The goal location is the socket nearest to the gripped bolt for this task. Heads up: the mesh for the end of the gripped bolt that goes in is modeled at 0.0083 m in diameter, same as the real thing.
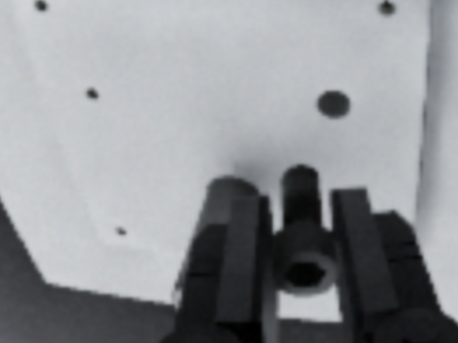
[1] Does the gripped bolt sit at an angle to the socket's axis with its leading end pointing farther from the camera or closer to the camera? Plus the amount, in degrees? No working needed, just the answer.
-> farther, 8°
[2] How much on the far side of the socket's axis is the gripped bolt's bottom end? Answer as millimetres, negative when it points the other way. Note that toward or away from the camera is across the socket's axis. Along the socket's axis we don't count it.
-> -3
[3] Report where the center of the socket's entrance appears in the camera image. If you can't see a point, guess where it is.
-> (333, 104)
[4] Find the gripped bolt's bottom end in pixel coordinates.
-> (300, 178)
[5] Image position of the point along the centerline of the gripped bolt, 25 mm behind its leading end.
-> (304, 262)
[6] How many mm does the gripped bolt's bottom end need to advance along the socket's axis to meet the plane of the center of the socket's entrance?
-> 31 mm
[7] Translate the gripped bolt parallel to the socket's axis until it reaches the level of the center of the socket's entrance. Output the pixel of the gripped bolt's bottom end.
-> (318, 91)
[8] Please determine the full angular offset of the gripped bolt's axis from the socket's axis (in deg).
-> 12°
